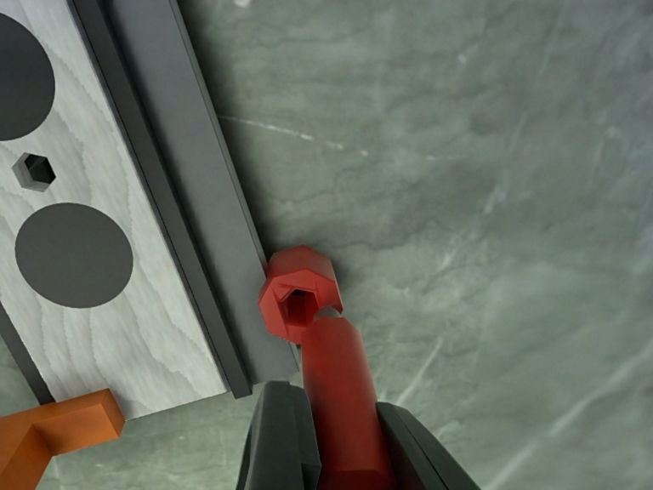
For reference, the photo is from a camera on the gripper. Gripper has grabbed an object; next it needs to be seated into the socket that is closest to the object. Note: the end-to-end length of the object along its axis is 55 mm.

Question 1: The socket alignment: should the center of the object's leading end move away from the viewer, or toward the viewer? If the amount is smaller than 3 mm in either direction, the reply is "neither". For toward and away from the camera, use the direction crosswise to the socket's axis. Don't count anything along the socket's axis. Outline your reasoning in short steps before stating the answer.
Leading end at (326, 312), socket at (301, 307)
Gap along the axis ≈ 2.0 mm
Pushed straight in, it lands at (325, 308)
Its miss has a component of 4.5 px away from the viewer
Scale that way ≈ 3.97 px/mm
Offset = 4.5 / 3.97 = 1.1 mm
=> neither
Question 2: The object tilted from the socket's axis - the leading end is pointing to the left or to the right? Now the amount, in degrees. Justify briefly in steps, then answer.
Leading end at (326, 312)
50 mm back along its center line: (350, 477)
If it were straight, that would be at (354, 474)
The difference has a component of 5.2 px to the left
At about 7.03 px/mm, that's 5.2 / 7.03 = 0.7 mm
Its rear end leans asin(0.7 / 50) = 1° that way, so its leading end points to the right
=> Right, 1°
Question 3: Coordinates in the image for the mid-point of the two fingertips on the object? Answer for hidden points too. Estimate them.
(354, 387)
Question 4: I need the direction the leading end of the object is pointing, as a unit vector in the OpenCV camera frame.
[-0.07, -0.36, 0.93]
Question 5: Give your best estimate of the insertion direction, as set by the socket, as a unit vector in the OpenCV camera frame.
[-0.08, -0.35, 0.93]
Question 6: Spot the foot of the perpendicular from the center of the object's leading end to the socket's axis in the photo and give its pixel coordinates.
(301, 311)
